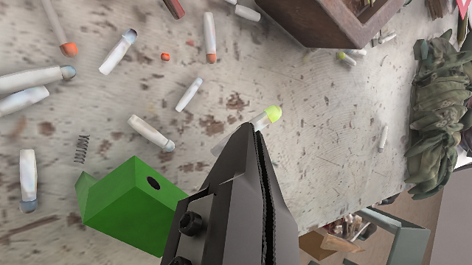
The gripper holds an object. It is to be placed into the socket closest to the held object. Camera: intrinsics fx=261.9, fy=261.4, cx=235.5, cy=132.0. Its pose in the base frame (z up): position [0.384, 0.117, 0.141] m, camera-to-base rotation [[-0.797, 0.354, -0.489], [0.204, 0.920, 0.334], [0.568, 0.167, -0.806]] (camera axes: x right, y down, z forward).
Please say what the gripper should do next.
Move the object 4.2 mm up in the image and 2.8 mm farther from the camera. Then push it straight in.
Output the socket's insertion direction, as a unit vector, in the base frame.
[0.81, 0.40, -0.43]
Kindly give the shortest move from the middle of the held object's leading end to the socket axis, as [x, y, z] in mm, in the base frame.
[-0.8, -2.8, -4.1]
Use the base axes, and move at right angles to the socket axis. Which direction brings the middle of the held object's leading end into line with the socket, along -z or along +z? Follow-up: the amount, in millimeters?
-z, 4.1 mm
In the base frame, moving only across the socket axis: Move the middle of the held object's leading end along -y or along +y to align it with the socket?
-y
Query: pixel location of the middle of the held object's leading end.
[213, 154]
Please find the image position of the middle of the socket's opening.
[153, 183]
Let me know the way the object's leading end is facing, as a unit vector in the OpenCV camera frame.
[-0.82, 0.57, 0.10]
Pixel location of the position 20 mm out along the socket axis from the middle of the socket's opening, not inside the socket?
[194, 154]
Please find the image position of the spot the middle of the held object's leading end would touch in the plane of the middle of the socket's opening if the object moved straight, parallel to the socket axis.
[157, 193]
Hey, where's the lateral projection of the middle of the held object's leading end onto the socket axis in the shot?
[207, 144]
